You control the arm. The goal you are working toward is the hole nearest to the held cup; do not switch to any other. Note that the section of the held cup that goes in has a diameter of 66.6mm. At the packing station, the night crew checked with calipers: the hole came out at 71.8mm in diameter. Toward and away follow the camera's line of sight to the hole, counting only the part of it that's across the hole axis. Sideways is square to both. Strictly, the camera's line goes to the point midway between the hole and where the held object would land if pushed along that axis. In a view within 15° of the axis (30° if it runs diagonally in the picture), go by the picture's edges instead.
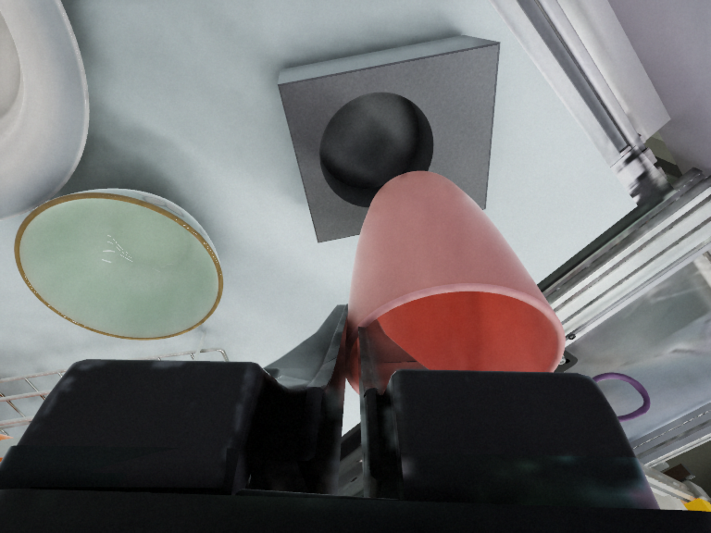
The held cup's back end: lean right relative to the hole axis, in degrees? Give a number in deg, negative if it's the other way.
-9

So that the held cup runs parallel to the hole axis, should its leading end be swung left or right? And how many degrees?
left, 9°

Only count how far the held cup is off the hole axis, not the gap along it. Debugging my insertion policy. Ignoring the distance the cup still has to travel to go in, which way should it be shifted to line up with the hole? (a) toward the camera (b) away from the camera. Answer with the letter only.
a

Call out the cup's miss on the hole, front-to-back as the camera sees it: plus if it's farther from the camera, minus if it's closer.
+28.5 mm

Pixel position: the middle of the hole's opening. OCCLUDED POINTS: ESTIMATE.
(377, 155)

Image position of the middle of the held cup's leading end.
(415, 212)

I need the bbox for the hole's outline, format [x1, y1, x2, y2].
[319, 92, 433, 207]

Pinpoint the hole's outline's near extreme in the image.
(347, 102)

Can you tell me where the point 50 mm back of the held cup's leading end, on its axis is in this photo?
(427, 266)

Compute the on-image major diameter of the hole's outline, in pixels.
119 px

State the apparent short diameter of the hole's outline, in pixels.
109 px

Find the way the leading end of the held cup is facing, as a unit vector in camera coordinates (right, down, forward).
[0.01, -0.64, 0.77]

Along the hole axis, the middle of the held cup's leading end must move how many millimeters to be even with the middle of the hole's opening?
34.0 mm

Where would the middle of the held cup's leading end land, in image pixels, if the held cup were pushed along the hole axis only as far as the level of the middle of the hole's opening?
(401, 188)
